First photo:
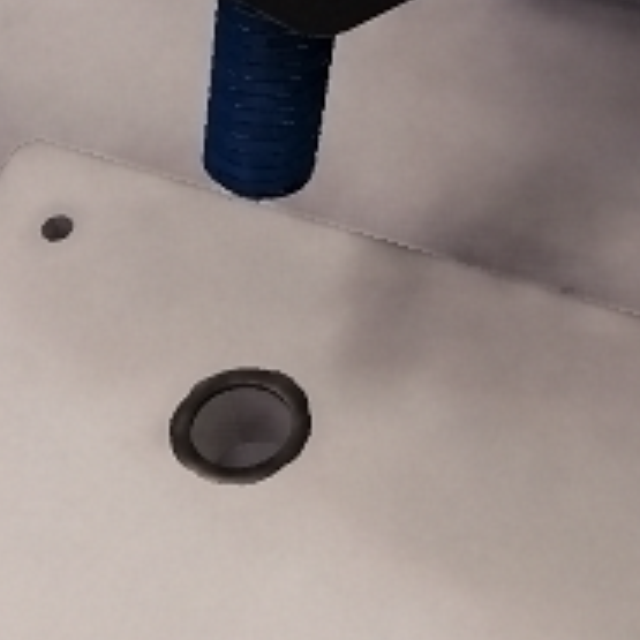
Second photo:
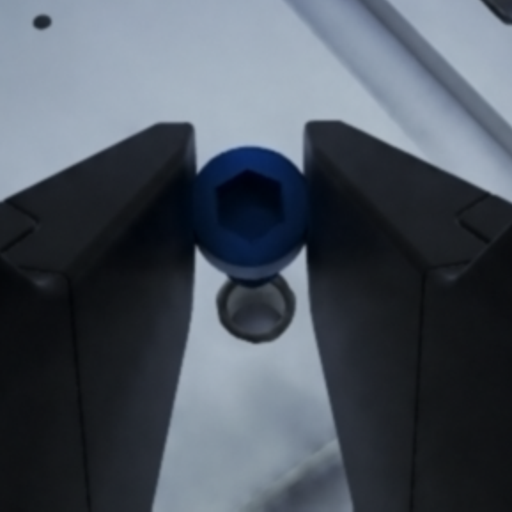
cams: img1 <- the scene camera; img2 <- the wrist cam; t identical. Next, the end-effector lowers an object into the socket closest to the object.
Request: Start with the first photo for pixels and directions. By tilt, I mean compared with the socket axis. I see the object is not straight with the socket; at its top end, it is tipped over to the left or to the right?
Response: It is tipped to the right.
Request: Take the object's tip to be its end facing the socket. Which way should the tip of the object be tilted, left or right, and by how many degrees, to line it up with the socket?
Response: Right, 14 degrees
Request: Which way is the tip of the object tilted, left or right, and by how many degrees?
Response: Left, 14 degrees
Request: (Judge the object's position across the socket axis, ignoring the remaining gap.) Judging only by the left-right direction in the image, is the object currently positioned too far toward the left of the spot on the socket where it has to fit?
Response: No
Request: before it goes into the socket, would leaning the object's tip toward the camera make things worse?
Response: yes
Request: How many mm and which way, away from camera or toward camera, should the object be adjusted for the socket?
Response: 1.8 mm toward the camera.
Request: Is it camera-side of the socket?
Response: No.
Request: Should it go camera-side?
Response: Yes.
